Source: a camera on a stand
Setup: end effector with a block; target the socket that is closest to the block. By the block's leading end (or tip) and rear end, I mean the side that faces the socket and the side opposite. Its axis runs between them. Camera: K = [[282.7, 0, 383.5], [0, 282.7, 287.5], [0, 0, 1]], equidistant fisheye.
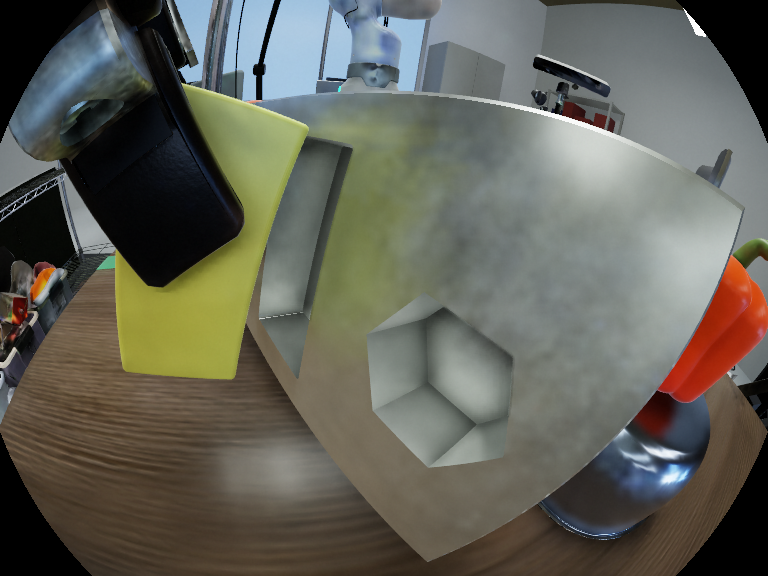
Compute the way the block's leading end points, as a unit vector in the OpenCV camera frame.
[0.75, 0.12, 0.64]

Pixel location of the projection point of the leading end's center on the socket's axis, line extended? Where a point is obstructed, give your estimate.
(250, 257)

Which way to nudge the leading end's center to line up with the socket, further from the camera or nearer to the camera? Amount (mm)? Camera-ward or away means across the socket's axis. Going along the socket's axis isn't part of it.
0.3 mm nearer

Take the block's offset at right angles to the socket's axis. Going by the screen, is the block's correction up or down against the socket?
The correction is down on the screen.

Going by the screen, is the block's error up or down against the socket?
The error is up on the screen.

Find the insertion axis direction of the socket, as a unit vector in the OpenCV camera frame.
[0.71, -0.09, 0.70]

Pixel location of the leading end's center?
(250, 247)

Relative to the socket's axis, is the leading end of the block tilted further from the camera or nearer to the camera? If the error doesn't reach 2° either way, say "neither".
Nearer

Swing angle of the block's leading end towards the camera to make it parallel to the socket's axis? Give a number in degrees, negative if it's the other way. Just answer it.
-5.6

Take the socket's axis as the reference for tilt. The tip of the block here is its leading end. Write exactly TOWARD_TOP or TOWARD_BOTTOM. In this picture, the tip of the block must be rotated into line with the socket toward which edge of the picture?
TOWARD_TOP

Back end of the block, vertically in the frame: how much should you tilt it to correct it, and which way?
11.5°, down

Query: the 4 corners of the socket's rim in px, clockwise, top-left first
(291, 133), (354, 144), (298, 380), (258, 317)

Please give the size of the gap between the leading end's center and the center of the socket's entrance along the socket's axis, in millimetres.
10.4

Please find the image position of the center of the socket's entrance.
(288, 256)

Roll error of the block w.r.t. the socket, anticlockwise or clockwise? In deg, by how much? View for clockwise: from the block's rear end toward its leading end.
0.5° clockwise

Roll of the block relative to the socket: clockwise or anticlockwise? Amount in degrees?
0.5° clockwise

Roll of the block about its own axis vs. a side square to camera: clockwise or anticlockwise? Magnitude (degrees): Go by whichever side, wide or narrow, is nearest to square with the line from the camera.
20.6° clockwise

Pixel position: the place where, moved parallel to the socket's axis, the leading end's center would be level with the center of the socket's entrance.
(288, 246)

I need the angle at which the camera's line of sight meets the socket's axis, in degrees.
64.3

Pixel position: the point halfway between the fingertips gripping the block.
(204, 223)
